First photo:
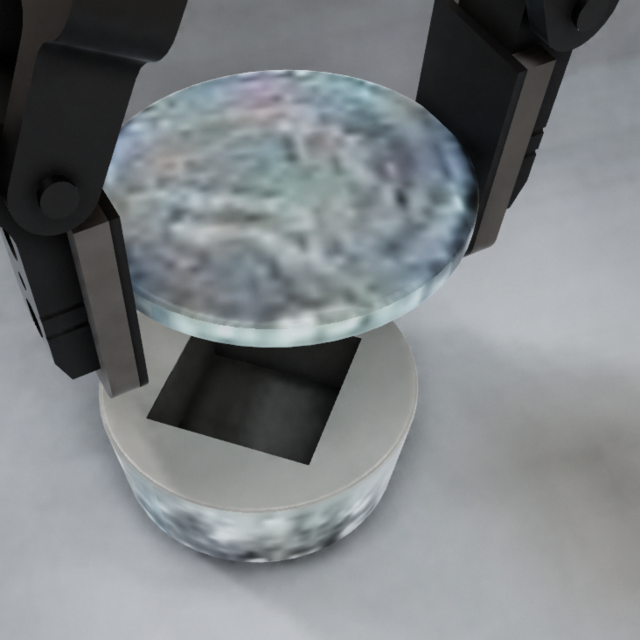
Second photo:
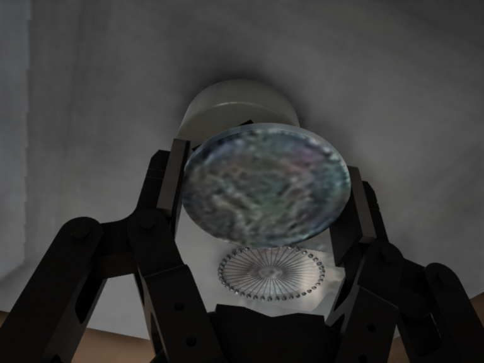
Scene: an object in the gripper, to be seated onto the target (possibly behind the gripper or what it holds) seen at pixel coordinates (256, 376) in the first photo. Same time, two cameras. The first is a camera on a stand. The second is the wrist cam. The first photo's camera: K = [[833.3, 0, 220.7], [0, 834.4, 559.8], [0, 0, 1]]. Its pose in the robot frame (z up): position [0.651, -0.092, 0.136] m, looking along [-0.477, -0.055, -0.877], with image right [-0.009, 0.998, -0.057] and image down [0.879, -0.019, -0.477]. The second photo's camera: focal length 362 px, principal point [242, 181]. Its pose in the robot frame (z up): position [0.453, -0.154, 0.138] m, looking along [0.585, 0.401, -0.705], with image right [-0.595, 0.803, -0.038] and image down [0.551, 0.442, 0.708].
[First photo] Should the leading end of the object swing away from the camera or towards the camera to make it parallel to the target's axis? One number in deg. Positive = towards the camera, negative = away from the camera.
-1.3
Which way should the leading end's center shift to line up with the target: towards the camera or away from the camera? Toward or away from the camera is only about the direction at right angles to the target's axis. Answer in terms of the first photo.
towards
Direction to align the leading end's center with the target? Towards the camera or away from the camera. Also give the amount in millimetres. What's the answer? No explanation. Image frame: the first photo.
towards, 12.9 mm
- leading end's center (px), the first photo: [276, 207]
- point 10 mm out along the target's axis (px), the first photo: [255, 339]
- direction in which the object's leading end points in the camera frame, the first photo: [0.06, 0.50, 0.87]
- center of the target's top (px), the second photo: [239, 158]
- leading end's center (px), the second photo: [264, 190]
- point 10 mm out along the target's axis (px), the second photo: [238, 173]
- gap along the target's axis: 27.2 mm
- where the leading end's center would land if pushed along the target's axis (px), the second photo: [263, 145]
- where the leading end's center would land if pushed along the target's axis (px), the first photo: [276, 325]
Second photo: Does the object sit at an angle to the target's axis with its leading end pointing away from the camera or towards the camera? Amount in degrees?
away, 1.0 deg
